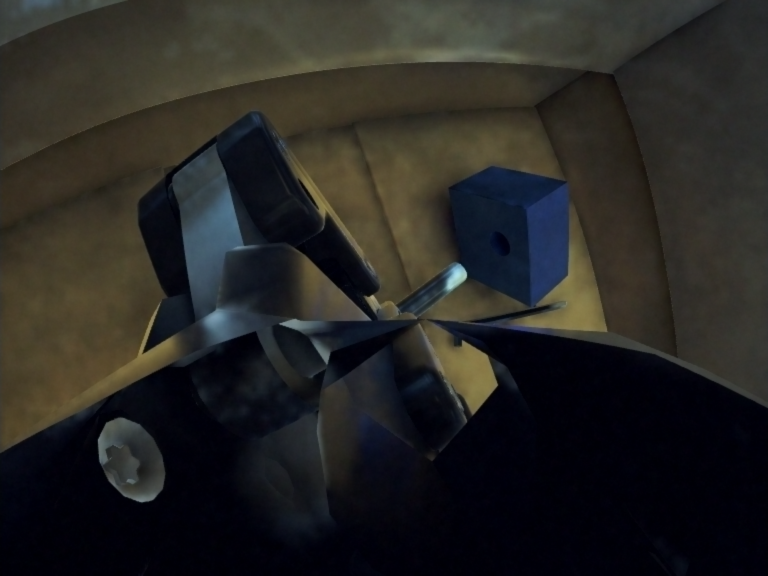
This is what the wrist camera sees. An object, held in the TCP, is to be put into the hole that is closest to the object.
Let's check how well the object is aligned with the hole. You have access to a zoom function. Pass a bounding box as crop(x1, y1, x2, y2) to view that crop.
crop(360, 190, 510, 340)
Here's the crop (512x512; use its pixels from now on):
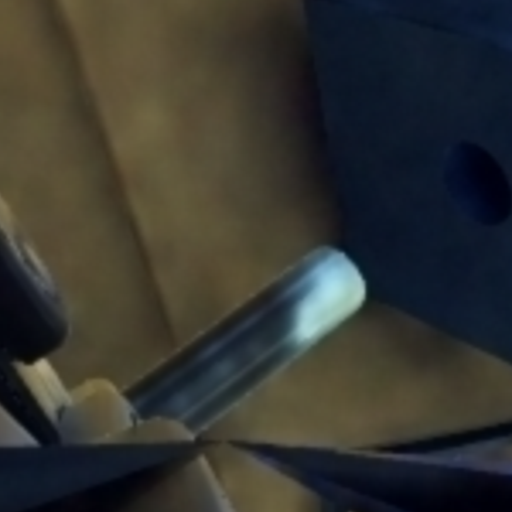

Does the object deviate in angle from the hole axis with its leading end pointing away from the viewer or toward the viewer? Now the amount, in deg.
Away, 4°

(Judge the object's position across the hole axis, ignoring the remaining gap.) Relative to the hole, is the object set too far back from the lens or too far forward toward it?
Too far forward toward the lens, 1.5 mm.

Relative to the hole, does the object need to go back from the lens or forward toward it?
Back from the lens, 1.5 mm.

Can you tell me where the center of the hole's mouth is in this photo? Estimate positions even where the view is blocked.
[476, 183]

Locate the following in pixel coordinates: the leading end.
[338, 277]

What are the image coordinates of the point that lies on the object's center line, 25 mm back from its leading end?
[209, 375]

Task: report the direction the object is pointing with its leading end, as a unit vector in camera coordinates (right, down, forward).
[0.75, -0.52, 0.42]

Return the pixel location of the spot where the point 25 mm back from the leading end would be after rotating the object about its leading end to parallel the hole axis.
[199, 370]

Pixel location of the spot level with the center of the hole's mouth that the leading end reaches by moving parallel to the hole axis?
[481, 180]
